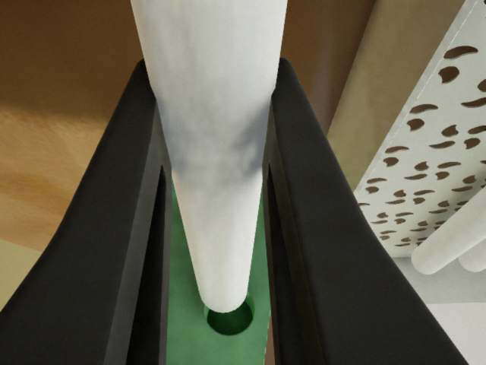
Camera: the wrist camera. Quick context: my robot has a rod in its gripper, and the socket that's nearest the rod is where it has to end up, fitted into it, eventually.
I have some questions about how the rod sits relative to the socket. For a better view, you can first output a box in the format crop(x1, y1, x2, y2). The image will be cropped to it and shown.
crop(160, 215, 310, 365)
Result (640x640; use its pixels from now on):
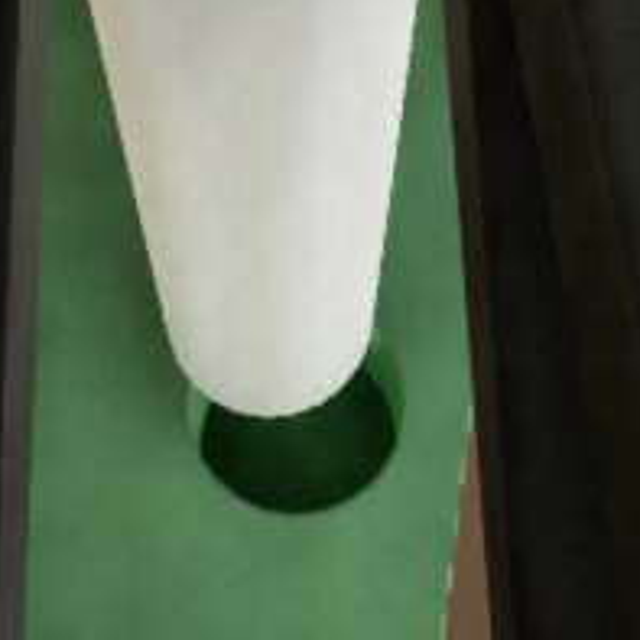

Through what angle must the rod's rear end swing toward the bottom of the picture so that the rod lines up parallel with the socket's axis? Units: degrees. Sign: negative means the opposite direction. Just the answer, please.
1

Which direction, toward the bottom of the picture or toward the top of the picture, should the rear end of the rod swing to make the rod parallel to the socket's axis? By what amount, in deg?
Down, 1 deg

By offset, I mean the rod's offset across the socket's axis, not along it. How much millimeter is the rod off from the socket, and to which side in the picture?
2.2 mm to the left

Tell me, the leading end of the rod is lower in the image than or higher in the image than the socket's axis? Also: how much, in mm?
Higher, 6.6 mm

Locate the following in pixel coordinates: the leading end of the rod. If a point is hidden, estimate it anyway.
(269, 312)

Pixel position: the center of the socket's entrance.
(296, 401)

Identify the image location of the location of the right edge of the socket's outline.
(404, 402)

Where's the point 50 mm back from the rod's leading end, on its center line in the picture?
(261, 134)

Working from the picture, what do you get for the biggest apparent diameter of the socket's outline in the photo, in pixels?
221 px

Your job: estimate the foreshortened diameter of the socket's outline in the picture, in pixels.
216 px

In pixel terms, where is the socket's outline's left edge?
(187, 401)

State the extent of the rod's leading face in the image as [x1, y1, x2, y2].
[166, 211, 373, 417]

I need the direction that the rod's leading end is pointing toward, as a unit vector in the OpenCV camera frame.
[-0.02, 0.41, 0.91]

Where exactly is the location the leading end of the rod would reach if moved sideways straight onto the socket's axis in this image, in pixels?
(295, 393)

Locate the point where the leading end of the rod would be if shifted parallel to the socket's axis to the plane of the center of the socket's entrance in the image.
(270, 322)

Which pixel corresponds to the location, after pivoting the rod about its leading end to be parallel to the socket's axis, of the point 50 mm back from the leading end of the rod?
(253, 148)
